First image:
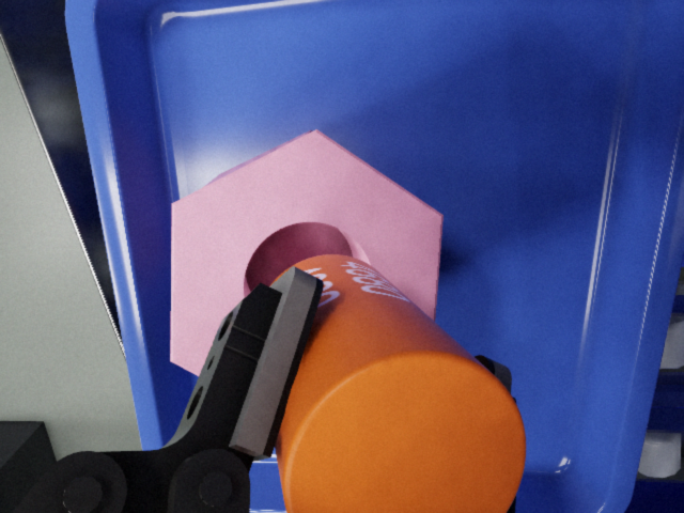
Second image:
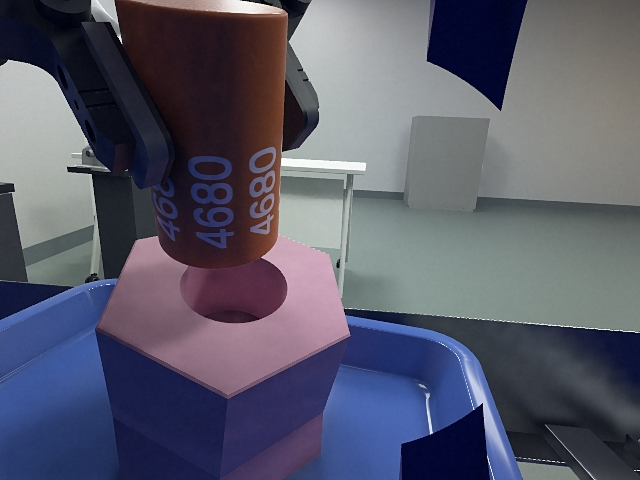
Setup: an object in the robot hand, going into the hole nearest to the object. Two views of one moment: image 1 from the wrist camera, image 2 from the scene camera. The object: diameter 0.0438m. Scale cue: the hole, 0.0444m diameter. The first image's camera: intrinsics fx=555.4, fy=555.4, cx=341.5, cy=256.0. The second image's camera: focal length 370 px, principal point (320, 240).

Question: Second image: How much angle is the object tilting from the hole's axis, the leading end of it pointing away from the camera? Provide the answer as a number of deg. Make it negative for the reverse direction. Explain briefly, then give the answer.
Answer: If it were straight, the object would be seen about 56° from end-on
It's seen about 55° from end-on
Its tail end leans 56 - 55 = 1° nearer to the camera, so its leading end points further from the camera
Answer: 1

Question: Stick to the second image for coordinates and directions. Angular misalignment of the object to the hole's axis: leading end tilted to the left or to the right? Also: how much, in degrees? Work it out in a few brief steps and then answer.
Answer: Leading end at (220, 233)
50 mm back along its center line: (211, 99)
If it were straight, that would be at (228, 100)
The difference has a component of 16.4 px to the left
At about 3.4 px/mm, that's 16.4 / 3.4 = 4.8 mm
Its tail end leans asin(4.8 / 50) = 6° that way, so its leading end points to the right
Answer: right, 6°
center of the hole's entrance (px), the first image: (309, 287)
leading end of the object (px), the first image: (328, 325)
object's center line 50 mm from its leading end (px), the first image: (372, 404)
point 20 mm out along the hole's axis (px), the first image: (316, 300)
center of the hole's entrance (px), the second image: (235, 283)
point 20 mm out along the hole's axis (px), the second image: (239, 245)
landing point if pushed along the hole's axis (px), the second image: (217, 282)
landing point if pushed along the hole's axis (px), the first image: (319, 305)

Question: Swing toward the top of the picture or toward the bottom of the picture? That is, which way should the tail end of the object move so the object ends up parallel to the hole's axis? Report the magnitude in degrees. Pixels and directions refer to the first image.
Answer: up, 5°

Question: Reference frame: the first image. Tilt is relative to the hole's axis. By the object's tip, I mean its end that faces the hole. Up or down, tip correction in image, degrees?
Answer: Down 5°
